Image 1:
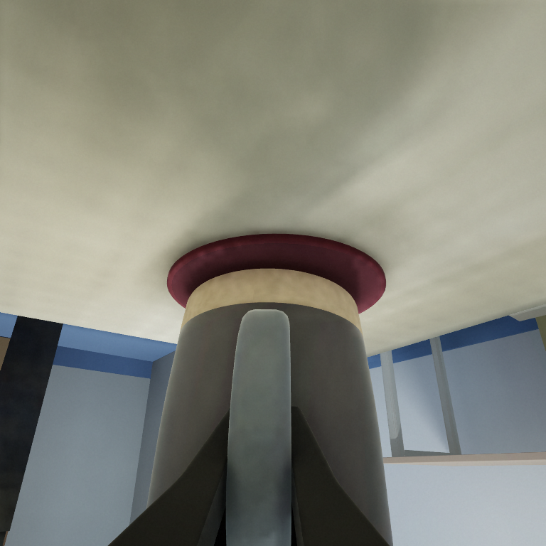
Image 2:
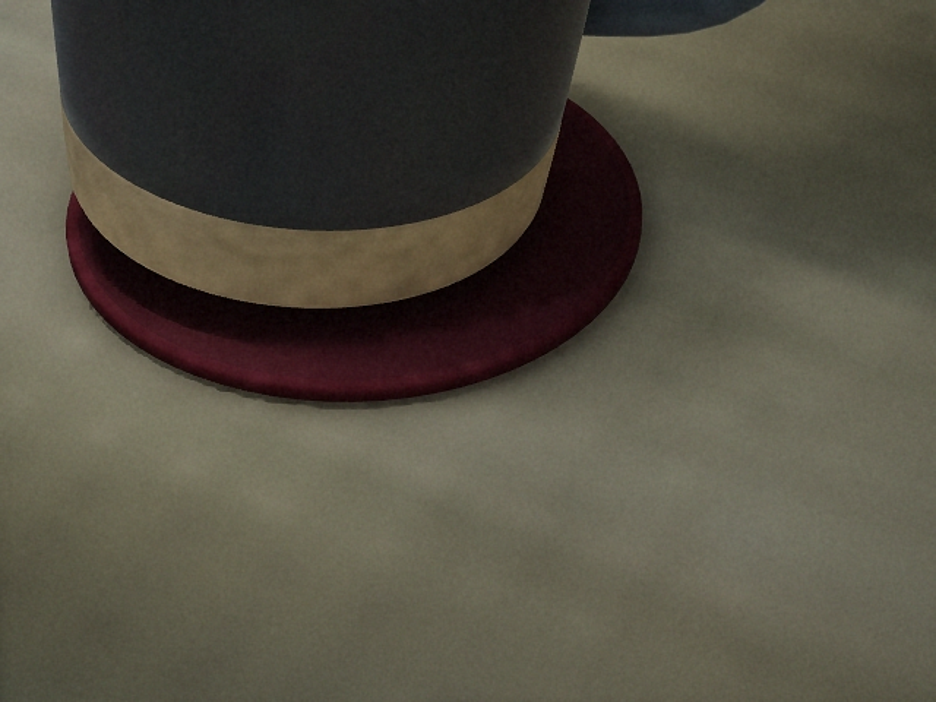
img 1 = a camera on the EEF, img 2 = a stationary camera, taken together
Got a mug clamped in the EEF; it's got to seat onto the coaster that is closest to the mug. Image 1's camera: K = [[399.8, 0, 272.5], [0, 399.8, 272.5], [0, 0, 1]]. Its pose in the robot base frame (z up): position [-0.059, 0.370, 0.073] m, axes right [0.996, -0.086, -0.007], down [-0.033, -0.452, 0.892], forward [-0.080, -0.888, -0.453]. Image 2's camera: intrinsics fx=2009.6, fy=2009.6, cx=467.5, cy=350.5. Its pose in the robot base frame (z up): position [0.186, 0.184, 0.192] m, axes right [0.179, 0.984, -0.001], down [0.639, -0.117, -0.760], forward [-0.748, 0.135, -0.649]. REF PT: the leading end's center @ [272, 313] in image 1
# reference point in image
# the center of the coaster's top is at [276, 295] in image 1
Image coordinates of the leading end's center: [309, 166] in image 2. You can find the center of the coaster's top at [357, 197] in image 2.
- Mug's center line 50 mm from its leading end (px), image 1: [269, 433]
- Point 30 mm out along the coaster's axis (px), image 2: [349, 34]
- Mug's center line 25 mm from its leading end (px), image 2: [316, 28]
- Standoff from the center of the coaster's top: 5.4 mm
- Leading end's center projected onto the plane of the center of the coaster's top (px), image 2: [311, 194]
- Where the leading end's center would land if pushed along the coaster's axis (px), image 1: [272, 301]
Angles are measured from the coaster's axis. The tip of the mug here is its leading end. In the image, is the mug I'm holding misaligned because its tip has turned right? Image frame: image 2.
No
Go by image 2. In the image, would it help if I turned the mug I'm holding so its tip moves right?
Yes
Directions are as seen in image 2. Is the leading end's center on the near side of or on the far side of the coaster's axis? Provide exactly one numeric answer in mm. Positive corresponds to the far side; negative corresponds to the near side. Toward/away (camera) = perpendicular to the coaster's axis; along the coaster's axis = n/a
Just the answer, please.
1.6
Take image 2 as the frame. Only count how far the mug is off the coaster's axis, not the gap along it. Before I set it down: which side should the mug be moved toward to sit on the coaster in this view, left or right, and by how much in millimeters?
Right, 7.2 millimeters
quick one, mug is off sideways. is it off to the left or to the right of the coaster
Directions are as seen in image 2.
to the left
